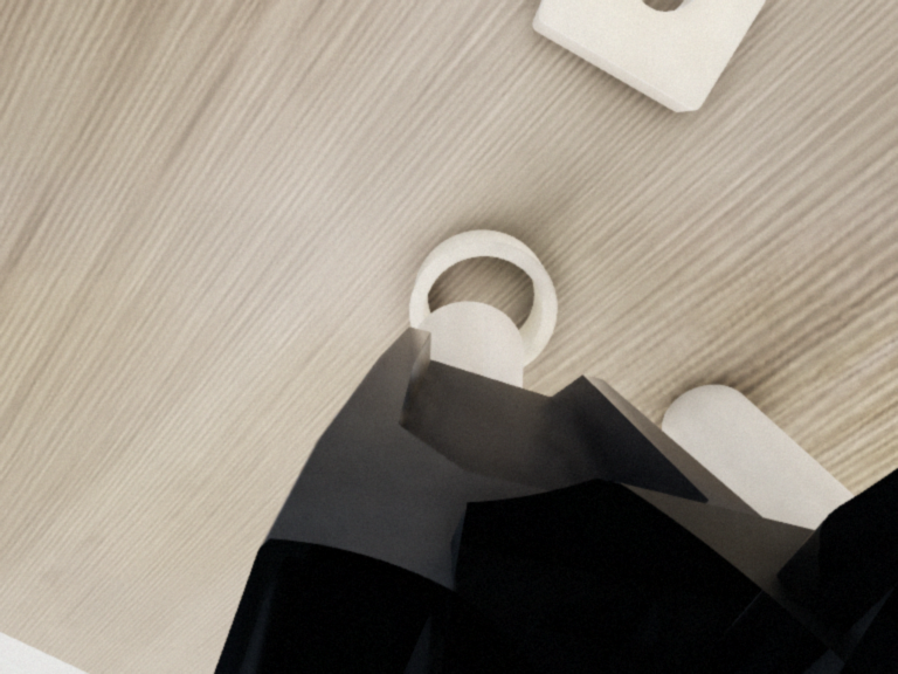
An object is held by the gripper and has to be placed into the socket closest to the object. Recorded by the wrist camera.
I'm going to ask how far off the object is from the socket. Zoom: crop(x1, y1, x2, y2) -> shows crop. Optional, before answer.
crop(320, 160, 590, 430)
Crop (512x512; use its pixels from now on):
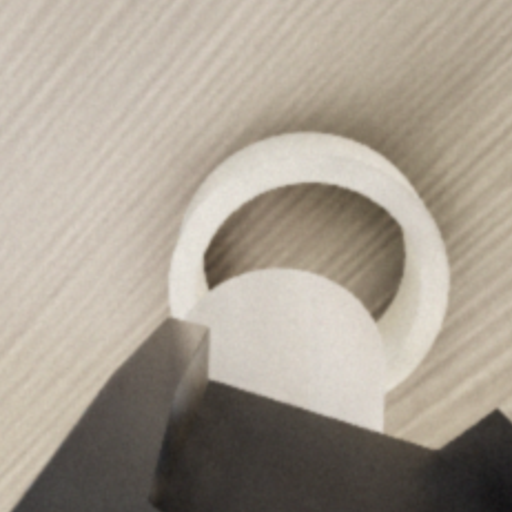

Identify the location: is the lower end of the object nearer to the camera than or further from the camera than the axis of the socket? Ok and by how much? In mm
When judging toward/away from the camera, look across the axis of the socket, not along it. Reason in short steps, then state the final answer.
Leading end at [277, 369], socket at [308, 294]
Gap along the axis ≈ 30.4 mm
Pushed straight in, it lands at [273, 277]
Its miss has a component of 19.7 px nearer to the camera
Scale that way ≈ 6.47 px/mm
Offset = 19.7 / 6.47 = 3.0 mm
Final answer: 3.0 mm nearer

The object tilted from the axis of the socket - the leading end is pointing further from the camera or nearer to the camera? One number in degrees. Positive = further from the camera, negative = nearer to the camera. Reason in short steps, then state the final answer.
Leading end at [277, 369]
10 mm back along its center line: [281, 410]
If it were straight, that would be at [279, 411]
The difference has a component of 0.3 px nearer to the camera
At about 8.62 px/mm, that's 0.3 / 8.62 = 0.0 mm
Its tail end leans asin(0.0 / 10) = 0° that way
Final answer: 0

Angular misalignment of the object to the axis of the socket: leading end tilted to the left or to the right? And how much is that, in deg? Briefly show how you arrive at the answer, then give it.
Leading end at [277, 369]
10 mm back along its center line: [281, 410]
If it were straight, that would be at [279, 411]
The difference has a component of 2.0 px to the right
At about 9.72 px/mm, that's 2.0 / 9.72 = 0.2 mm
Its tail end leans asin(0.2 / 10) = 1° that way, so its leading end points to the left
Final answer: 1° left

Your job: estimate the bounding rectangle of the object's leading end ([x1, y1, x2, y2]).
[170, 266, 384, 461]

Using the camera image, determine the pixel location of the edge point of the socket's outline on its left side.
[197, 304]

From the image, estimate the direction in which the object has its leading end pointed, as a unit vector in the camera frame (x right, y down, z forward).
[0.00, -0.39, 0.92]
